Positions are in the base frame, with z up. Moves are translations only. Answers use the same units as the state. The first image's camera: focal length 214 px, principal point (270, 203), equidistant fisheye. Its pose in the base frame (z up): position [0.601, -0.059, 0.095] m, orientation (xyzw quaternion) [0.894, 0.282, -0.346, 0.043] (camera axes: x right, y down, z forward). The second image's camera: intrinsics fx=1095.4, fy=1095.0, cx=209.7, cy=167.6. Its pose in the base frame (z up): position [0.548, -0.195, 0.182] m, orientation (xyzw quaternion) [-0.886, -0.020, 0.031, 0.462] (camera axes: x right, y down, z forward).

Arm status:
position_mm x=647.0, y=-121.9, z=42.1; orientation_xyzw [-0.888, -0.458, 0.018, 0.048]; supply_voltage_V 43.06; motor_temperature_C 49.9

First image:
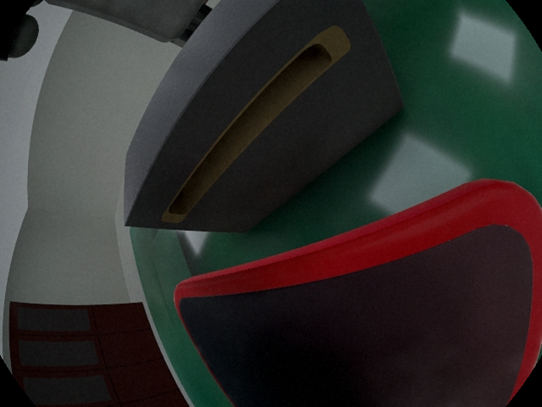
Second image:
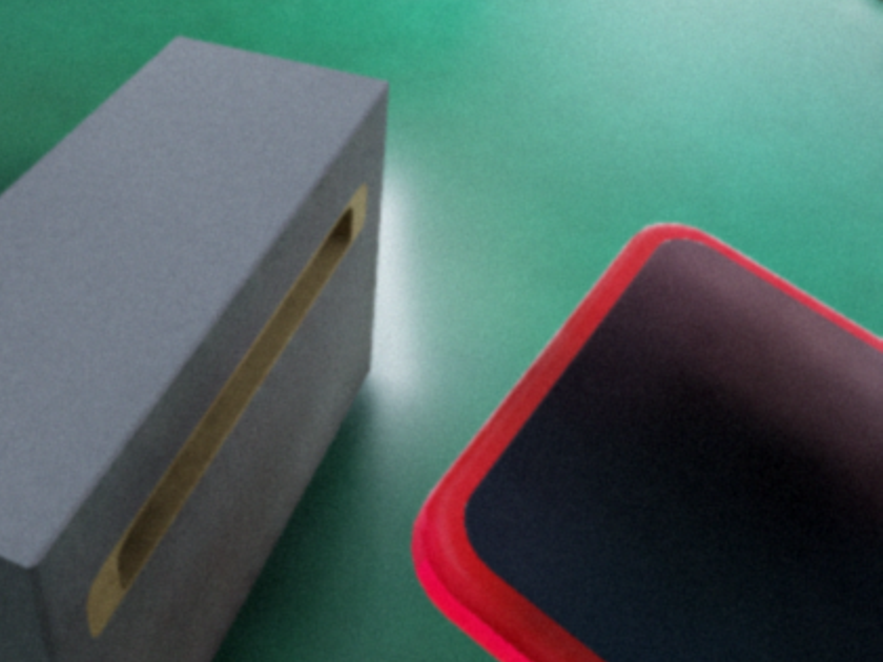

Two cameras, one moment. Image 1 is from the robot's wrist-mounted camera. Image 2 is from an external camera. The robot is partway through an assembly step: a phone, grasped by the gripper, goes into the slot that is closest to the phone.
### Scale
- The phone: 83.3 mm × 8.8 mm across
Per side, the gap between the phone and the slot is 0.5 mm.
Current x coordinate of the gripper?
647.0 mm

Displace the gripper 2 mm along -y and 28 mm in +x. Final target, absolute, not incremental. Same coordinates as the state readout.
x=675.0, y=-123.9, z=42.1

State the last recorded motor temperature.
49.9 C
